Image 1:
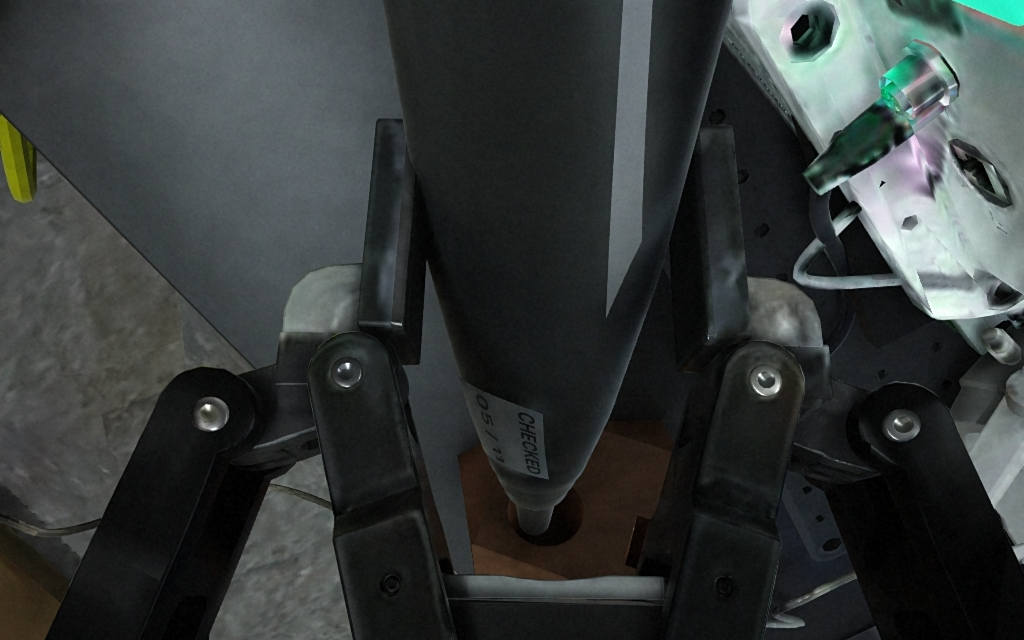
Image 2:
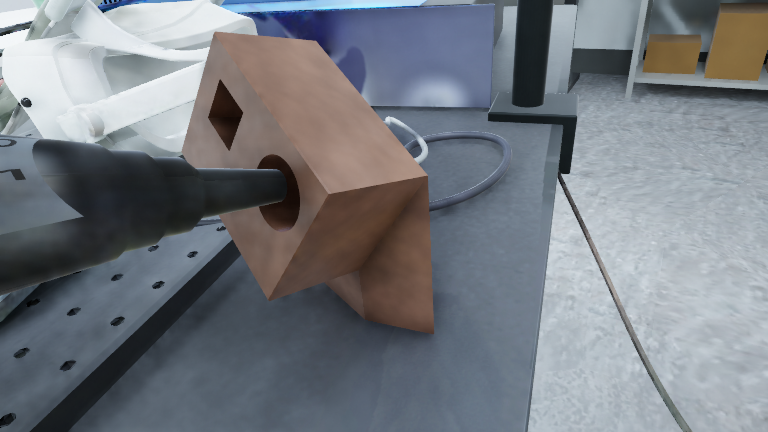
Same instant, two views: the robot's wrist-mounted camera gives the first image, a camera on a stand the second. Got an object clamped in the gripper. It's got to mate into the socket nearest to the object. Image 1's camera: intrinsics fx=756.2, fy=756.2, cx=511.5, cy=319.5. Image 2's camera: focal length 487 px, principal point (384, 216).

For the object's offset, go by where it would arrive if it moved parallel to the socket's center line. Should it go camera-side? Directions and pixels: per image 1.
No.
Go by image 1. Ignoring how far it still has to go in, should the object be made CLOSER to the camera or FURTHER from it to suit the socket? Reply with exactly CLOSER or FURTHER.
FURTHER
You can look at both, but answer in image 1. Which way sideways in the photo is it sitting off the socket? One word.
left
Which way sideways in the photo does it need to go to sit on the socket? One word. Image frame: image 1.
right
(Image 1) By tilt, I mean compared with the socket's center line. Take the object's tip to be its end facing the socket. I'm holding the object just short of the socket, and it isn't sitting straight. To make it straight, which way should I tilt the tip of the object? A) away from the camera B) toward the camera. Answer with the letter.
B
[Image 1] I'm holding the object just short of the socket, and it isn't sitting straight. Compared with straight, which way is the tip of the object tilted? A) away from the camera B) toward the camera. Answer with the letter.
A
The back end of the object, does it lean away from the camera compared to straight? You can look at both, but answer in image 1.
No
